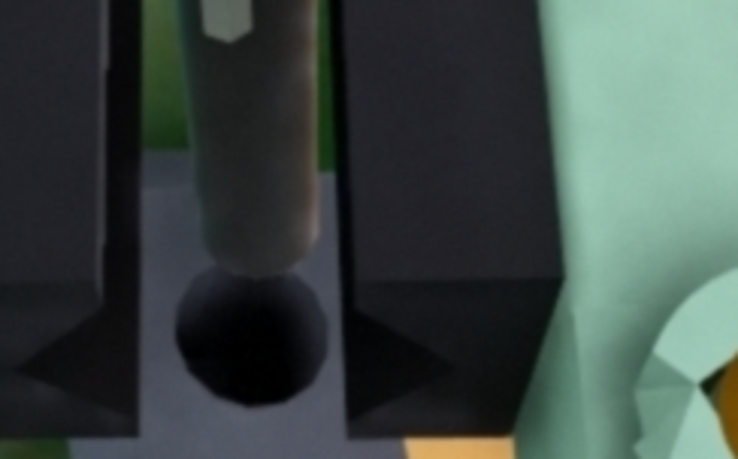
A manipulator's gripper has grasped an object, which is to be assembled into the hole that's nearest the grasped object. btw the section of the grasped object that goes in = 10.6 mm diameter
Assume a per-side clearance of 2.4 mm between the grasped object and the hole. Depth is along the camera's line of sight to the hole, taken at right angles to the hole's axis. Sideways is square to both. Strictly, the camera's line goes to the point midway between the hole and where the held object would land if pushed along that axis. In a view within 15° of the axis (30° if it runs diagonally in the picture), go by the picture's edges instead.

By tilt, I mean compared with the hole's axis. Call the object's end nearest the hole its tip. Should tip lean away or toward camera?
away
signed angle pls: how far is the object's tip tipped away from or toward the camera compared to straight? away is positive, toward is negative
-1.9°
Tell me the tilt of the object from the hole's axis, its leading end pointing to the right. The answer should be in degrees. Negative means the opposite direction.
13.4
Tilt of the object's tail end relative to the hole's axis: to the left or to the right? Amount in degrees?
13.4° left
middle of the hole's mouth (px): [252, 330]
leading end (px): [258, 232]
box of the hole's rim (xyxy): [174, 257, 328, 406]
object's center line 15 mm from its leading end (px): [253, 137]
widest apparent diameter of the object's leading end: 121 px
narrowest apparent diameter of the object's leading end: 102 px
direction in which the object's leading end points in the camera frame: [0.06, 0.62, 0.79]
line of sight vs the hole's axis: 23.3°
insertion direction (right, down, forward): [-0.14, 0.51, 0.85]
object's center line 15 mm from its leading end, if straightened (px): [291, 157]
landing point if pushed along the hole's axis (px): [217, 328]
